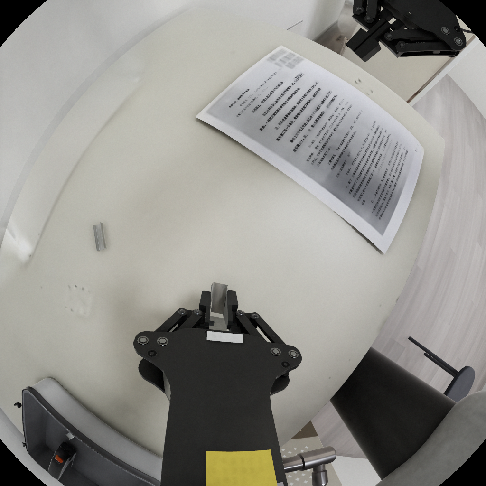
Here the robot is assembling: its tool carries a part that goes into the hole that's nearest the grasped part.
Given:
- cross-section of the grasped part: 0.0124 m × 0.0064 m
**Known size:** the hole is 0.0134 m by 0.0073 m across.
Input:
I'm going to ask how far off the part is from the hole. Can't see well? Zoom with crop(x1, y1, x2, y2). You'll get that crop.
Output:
crop(170, 250, 270, 350)
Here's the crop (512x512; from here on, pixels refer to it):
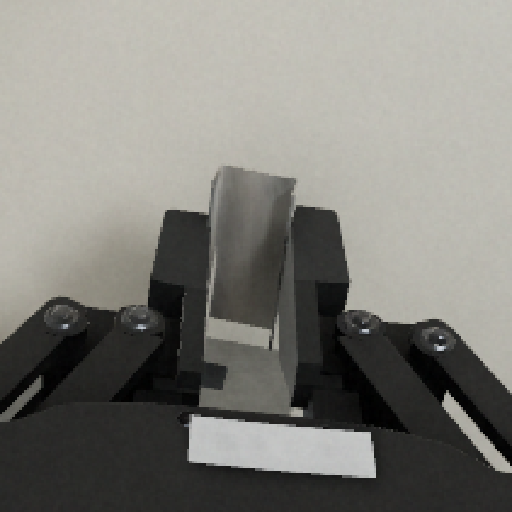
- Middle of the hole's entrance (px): [185, 370]
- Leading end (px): [236, 332]
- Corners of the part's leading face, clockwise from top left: [202, 314], [277, 329], [271, 350], [194, 334]
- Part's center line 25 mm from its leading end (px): [254, 195]
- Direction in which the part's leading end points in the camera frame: [-0.16, 0.96, 0.23]
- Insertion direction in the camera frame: [-0.16, 0.96, 0.22]
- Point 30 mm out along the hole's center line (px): [203, 212]
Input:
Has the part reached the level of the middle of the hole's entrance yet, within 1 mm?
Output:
No
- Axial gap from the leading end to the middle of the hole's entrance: 10 mm
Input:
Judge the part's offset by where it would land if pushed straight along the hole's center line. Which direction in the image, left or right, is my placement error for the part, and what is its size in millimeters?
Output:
Right, 7 mm
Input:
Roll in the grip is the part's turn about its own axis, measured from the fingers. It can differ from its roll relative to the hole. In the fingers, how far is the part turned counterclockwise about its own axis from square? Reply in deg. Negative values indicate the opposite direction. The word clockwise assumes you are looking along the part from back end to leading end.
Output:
-10.1
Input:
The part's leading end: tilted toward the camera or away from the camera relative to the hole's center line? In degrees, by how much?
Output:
Away, 0.7°
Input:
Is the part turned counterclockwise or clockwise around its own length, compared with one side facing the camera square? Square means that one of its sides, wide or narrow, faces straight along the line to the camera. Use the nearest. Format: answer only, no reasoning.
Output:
Clockwise
